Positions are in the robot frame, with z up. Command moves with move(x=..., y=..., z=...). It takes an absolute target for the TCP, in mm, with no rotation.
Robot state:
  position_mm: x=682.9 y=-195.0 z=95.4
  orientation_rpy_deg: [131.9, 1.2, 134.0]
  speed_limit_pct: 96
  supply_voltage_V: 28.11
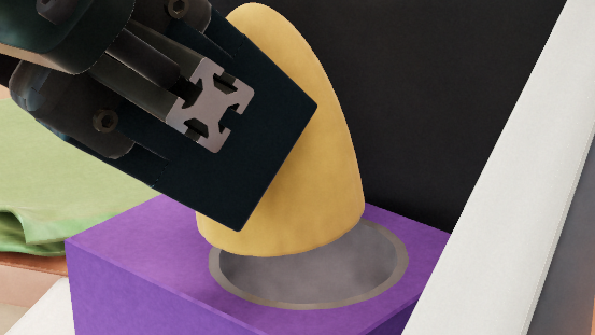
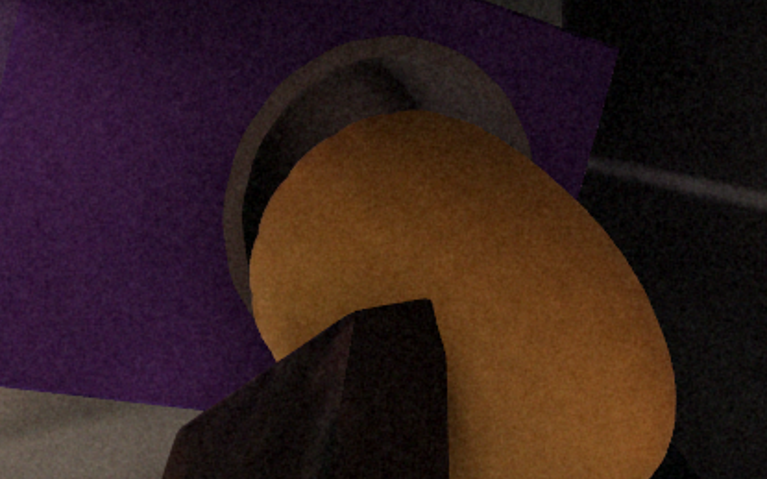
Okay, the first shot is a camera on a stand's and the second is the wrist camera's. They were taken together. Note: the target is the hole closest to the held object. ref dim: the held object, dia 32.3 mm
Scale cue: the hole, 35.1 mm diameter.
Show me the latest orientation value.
[131.9, 1.2, 134.0]
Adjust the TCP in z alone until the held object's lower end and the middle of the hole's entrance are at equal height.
move(x=682.9, y=-195.0, z=85.0)
